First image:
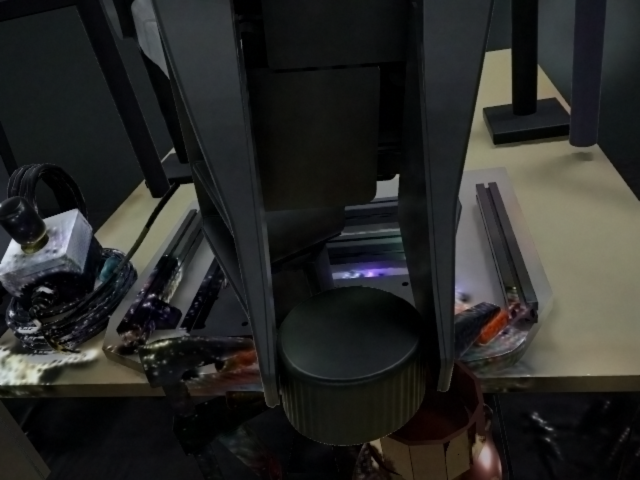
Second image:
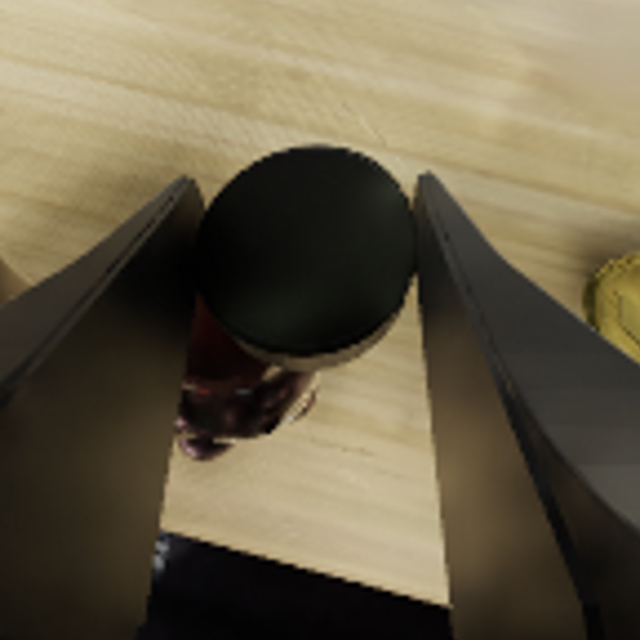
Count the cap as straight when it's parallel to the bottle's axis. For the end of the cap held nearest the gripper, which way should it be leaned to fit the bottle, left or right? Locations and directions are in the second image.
right
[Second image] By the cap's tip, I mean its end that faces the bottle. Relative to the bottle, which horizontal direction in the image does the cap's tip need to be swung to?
Left
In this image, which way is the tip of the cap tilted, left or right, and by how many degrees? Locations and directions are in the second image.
Right, 8 degrees
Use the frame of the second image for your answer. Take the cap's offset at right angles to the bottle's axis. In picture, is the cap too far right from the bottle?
Yes
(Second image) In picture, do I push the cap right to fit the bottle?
No
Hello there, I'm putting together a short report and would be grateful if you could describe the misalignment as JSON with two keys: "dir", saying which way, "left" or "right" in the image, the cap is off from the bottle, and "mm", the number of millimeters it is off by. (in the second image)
{"dir": "right", "mm": 18.0}
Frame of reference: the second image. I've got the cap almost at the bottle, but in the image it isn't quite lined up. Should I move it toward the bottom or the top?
bottom
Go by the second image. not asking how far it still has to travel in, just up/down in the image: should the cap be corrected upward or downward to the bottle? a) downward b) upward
a
